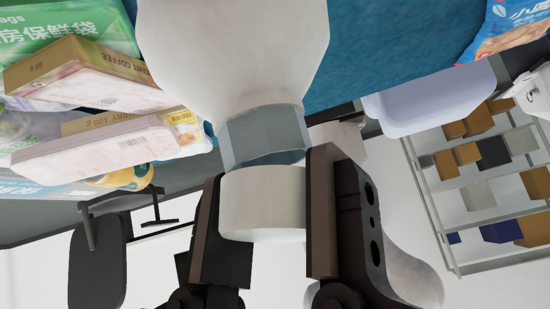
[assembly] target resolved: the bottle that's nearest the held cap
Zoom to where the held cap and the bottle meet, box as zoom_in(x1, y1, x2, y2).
zoom_in(170, 119, 360, 309)
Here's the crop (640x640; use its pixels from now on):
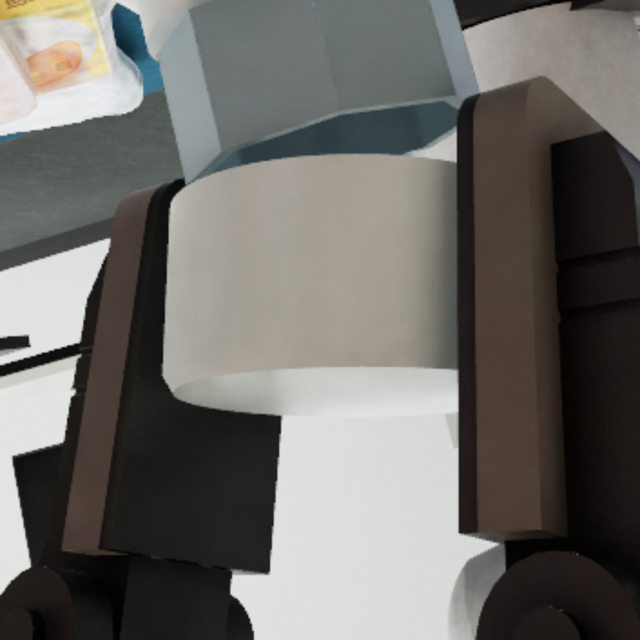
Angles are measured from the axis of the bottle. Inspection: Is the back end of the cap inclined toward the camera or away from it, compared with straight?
The back end is inclined 9° toward the camera.
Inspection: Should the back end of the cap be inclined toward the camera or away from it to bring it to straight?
The back end should be inclined 9° away from the camera.
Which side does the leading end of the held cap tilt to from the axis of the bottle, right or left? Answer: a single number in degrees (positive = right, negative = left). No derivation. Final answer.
14
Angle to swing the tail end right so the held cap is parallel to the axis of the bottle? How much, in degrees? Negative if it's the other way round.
14
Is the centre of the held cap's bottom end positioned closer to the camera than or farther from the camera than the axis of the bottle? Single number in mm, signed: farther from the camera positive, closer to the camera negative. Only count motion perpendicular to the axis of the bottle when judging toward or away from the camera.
0.8
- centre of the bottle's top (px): (337, 149)
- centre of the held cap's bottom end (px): (355, 214)
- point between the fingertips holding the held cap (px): (361, 225)
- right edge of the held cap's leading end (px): (539, 210)
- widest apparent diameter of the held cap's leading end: 368 px
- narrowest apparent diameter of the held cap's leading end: 106 px
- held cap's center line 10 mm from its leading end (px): (355, 315)
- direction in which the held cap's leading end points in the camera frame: [-0.01, -0.93, 0.36]
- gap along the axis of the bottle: 6.7 mm
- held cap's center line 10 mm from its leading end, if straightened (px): (380, 314)
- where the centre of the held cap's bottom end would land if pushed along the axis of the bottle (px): (338, 150)
